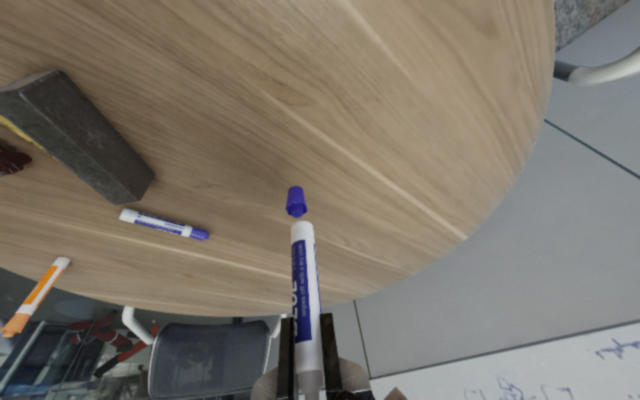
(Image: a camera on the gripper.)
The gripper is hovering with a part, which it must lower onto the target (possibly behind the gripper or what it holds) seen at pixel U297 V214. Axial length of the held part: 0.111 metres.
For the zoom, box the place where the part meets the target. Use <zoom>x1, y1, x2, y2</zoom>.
<zoom>250, 180, 350, 280</zoom>
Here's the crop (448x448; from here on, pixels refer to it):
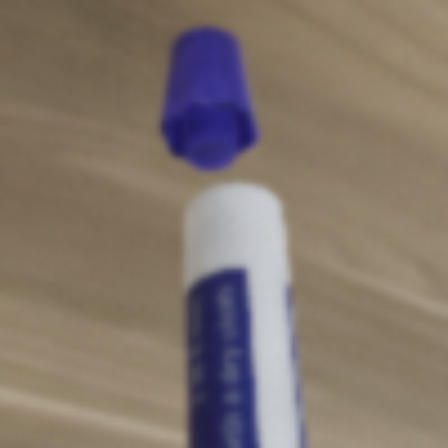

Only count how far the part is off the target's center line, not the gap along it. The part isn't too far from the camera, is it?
No, it isn't.

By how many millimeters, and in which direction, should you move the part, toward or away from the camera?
6.2 mm away from the camera

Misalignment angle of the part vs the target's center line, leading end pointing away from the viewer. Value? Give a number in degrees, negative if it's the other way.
1

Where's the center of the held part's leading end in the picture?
(233, 212)

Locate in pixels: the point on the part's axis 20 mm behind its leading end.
(239, 310)

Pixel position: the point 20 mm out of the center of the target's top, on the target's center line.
(215, 241)

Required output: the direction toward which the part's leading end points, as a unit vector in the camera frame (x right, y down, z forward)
[-0.10, -0.71, 0.70]

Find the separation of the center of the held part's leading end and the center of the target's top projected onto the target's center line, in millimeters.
18.6

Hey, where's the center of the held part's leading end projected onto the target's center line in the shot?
(215, 234)

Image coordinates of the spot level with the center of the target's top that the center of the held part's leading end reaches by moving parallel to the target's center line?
(228, 133)

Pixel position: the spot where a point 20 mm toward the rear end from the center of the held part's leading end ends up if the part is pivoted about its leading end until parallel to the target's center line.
(240, 311)
